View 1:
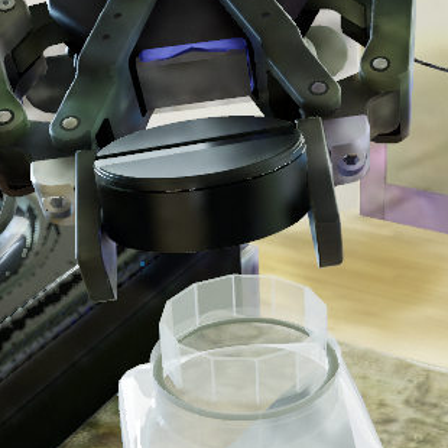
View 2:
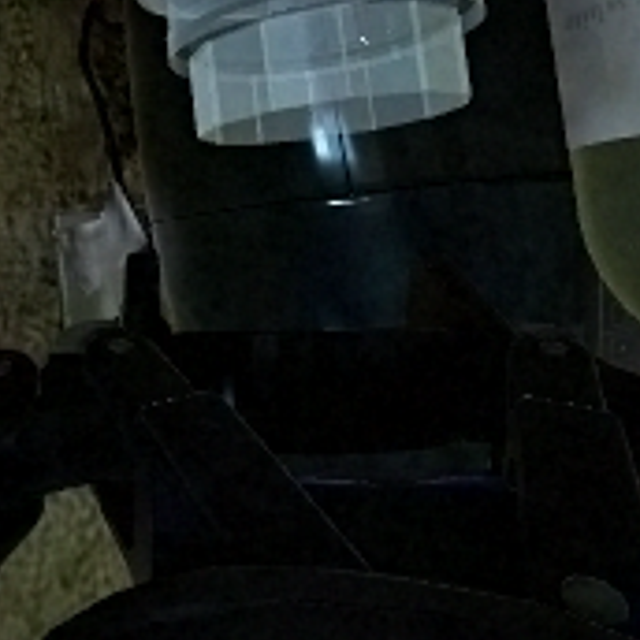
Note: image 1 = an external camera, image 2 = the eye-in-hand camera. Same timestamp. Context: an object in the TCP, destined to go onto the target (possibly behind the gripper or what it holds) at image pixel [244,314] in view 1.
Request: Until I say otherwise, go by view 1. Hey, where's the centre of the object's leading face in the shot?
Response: (209, 214)
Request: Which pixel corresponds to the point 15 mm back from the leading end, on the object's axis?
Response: (201, 160)
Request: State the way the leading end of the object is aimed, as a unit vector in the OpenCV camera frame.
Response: [0.11, 0.92, 0.38]
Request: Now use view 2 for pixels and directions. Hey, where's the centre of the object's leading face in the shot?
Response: (298, 332)
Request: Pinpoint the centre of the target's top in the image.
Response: (330, 121)
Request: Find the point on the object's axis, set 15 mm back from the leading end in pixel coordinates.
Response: (302, 411)
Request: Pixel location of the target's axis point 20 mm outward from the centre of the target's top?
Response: (344, 229)
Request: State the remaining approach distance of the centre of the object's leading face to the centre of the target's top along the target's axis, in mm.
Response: 39.0 mm
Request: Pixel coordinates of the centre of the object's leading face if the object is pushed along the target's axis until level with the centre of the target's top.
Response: (274, 135)
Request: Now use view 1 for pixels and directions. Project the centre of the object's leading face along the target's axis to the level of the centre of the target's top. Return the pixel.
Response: (215, 338)
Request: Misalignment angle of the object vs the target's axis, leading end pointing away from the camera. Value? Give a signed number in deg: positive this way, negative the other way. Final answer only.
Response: -7
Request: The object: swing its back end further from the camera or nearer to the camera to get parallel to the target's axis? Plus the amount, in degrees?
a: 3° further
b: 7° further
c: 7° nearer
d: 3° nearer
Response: c
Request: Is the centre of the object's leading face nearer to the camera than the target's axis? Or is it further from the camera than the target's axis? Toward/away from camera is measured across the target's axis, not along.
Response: nearer
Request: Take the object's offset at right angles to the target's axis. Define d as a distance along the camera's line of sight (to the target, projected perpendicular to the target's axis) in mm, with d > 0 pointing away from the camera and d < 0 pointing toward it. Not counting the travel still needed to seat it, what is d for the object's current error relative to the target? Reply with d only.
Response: -12.1
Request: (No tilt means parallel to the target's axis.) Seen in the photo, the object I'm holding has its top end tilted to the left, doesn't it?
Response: Yes
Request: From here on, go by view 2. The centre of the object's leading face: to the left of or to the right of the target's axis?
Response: left
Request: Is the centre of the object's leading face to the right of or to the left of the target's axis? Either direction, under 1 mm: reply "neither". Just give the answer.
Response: left
